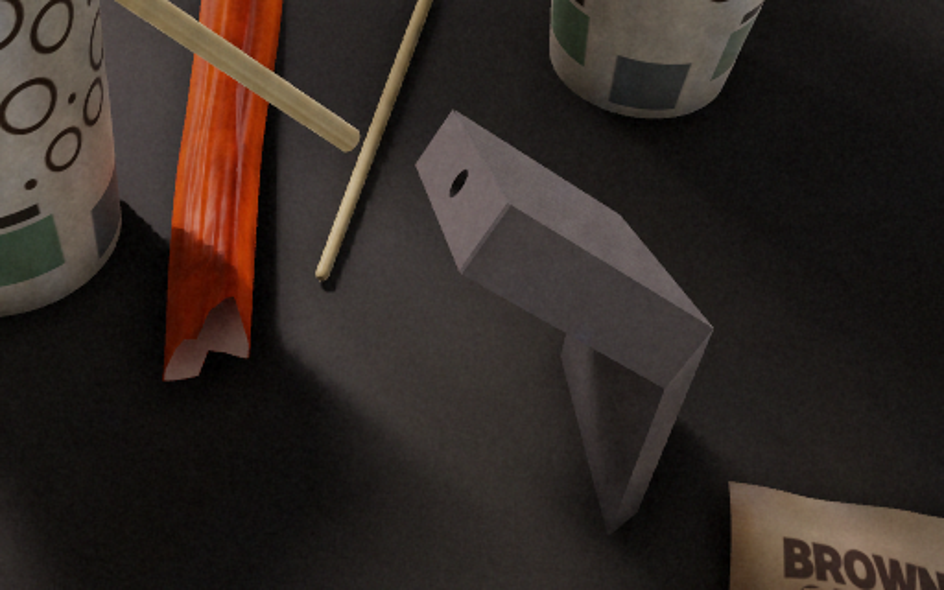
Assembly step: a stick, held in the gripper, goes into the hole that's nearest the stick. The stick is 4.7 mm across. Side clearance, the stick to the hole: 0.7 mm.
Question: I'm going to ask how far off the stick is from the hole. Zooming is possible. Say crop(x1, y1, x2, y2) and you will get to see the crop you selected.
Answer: crop(180, 20, 490, 330)
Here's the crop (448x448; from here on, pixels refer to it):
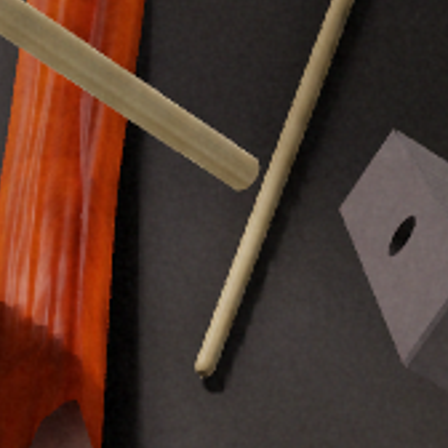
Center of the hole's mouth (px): (401, 236)
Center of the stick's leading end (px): (249, 176)
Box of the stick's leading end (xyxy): [238, 160, 261, 192]
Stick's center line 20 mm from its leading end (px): (120, 90)
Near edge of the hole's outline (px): (408, 239)
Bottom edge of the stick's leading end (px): (239, 192)
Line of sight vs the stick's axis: 67 deg
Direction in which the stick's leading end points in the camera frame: [0.72, 0.44, 0.54]
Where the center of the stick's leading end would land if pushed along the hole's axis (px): (387, 258)
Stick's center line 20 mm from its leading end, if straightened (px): (111, 94)
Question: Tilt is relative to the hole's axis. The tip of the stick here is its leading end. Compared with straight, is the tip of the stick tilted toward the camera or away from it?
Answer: The tip is tilted 10° away from the camera.
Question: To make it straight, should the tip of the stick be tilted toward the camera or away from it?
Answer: The tip should be tilted 10° toward the camera.
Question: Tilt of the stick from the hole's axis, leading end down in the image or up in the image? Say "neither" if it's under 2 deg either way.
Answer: Down
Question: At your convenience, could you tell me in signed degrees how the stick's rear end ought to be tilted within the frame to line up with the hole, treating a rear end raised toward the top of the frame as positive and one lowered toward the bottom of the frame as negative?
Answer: -3°
